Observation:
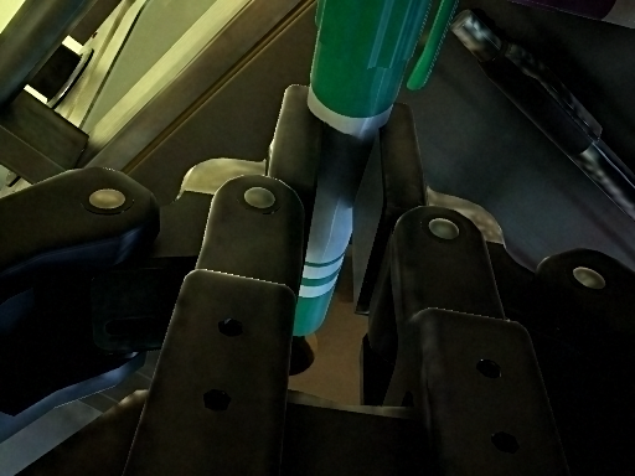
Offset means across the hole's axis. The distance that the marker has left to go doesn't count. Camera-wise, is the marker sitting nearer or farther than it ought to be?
farther

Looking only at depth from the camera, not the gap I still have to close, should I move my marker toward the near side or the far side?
Toward the near side.

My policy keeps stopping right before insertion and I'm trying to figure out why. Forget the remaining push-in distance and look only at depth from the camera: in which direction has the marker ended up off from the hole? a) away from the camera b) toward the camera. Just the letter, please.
a

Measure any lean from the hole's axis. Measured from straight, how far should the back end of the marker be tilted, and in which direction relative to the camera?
3.7°, toward the camera
